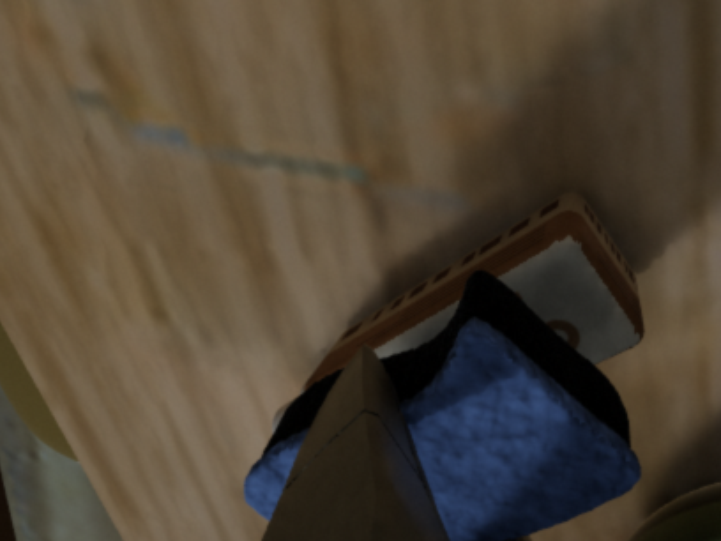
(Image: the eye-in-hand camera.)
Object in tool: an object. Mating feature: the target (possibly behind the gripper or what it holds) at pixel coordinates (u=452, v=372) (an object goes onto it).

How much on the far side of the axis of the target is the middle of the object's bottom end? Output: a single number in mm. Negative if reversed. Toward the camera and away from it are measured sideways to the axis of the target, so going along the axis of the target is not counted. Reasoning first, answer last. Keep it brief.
Leading end at (439, 402), target at (452, 372)
Gap along the axis ≈ 34.3 mm
Pushed straight on, it lands at (457, 354)
Its miss has a component of 19.0 px towards the camera
Scale that way ≈ 1.9 px/mm
Offset = 19.0 / 1.9 = 10.0 mm
So: -10.0
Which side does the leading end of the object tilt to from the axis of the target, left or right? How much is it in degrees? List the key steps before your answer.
Leading end at (439, 402)
30 mm back along its center line: (430, 457)
If it were straight, that would be at (419, 456)
The difference has a component of 10.1 px right
At about 3.02 px/mm, that's 10.1 / 3.02 = 3.3 mm
Its back end leans asin(3.3 / 30) = 6° that way, so its leading end points left
So: 6° left
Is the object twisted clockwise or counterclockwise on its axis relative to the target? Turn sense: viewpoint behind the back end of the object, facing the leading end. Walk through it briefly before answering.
Across its leading end, its midline runs from (366, 336) to (507, 463)
Matched to the target, that would run from (375, 329) to (498, 468)
So it's rolled about 7° counterclockwise
So: counterclockwise
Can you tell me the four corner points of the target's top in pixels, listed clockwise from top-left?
(302, 396), (569, 240), (640, 343), (366, 469)
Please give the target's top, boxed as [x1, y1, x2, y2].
[302, 240, 640, 469]
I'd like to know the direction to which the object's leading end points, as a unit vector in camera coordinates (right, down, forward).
[0.14, -0.44, 0.89]
